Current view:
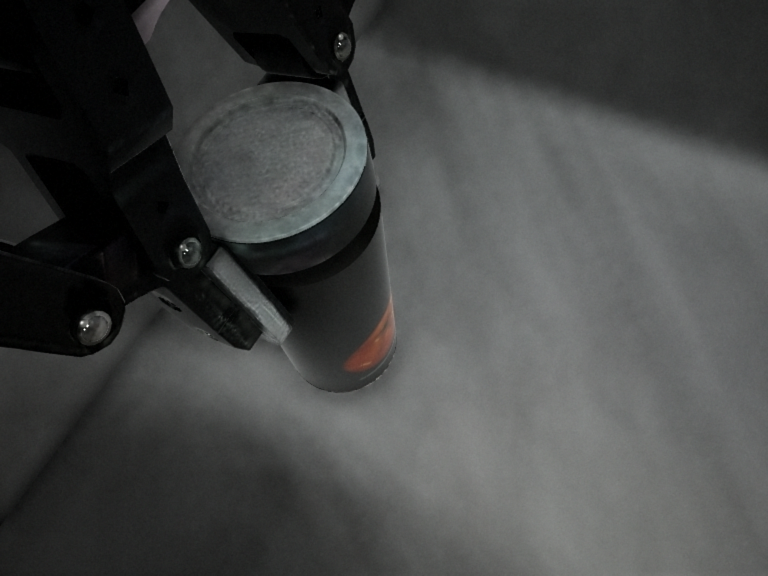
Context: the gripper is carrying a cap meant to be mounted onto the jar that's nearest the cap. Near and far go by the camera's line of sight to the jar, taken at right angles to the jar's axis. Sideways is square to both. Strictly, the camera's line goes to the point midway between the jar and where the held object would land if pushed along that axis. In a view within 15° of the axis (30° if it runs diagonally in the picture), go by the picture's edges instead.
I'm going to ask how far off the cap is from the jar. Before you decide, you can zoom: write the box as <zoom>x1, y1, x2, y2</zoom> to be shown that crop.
<zoom>80, 60, 450, 430</zoom>
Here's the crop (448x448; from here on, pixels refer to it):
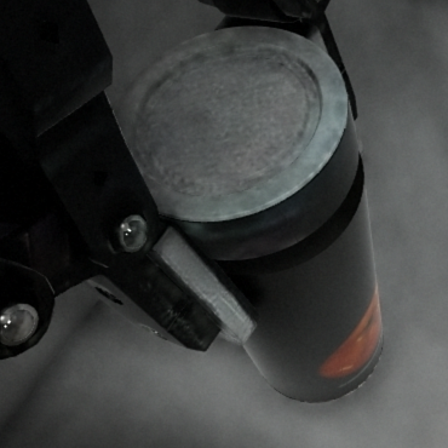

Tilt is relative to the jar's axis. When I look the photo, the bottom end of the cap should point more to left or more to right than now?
left

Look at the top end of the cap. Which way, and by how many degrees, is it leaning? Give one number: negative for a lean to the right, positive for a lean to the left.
+3°

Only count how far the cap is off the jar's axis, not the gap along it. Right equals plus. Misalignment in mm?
-0.9 mm

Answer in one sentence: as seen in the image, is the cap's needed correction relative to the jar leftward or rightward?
Its needed correction is rightward.

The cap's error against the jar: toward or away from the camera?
Toward

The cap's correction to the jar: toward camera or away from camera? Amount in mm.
Away from camera, 1.5 mm.

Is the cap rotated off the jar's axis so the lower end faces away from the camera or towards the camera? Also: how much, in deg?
3 degrees towards

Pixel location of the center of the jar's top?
(259, 180)

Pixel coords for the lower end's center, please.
(247, 161)

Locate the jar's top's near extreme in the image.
(292, 268)

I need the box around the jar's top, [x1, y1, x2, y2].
[157, 98, 364, 275]

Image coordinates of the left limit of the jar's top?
(158, 216)

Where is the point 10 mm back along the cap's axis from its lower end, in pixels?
(230, 125)

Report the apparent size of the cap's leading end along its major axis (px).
226

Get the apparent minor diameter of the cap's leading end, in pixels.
174

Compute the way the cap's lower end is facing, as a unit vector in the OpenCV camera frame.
[0.13, 0.46, 0.88]

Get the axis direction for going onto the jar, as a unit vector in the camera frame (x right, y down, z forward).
[0.06, 0.43, 0.90]

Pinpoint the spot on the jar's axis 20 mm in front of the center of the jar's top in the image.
(235, 113)

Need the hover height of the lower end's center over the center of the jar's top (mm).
8.7

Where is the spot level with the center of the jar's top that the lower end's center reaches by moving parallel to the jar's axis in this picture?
(257, 188)

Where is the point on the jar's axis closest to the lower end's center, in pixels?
(250, 154)
